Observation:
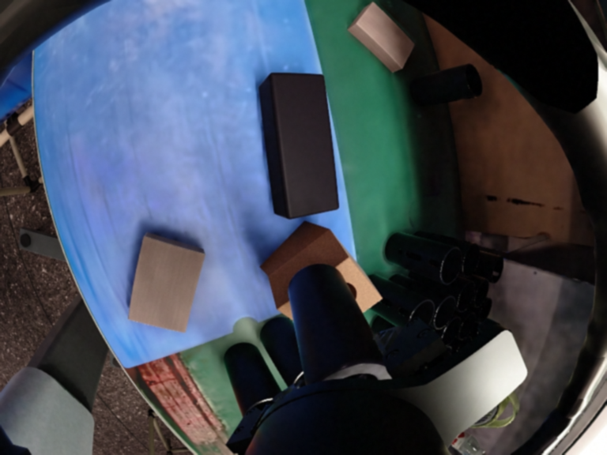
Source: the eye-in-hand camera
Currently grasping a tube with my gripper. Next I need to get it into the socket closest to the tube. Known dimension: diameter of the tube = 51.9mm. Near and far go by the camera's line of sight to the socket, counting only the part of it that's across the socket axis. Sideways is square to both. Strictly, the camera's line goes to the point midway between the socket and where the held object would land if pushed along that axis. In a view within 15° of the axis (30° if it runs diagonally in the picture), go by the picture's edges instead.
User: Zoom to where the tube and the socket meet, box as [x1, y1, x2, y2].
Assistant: [200, 160, 460, 420]
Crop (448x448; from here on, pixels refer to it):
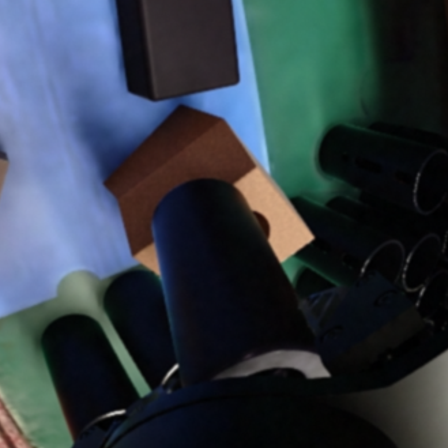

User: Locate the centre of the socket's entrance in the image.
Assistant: (228, 243)

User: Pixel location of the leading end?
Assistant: (201, 220)

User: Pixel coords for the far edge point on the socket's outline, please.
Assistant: (239, 267)

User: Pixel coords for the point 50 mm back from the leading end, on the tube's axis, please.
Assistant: (223, 283)

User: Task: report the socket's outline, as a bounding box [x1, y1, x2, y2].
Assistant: [185, 209, 270, 273]

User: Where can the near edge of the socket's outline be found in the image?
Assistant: (216, 215)

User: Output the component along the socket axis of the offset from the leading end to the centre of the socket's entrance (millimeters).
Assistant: 5.5 mm

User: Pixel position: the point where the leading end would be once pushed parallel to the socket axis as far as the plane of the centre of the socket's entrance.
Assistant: (198, 214)

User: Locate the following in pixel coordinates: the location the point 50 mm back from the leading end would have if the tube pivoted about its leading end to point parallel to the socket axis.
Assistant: (234, 293)

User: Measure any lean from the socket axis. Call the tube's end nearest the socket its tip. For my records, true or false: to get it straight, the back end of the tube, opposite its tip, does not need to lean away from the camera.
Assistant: False

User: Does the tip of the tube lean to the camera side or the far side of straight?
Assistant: It leans to the far side, by 11°.

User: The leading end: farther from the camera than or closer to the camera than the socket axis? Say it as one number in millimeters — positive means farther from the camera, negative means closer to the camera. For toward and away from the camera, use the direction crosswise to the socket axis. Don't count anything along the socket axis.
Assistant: -33.8

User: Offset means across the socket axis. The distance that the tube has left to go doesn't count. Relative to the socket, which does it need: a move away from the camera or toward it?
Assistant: away

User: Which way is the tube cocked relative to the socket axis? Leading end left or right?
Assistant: right

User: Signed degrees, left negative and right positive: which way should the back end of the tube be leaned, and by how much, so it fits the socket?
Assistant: +3°

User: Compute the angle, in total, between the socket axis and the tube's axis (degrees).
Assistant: 12°
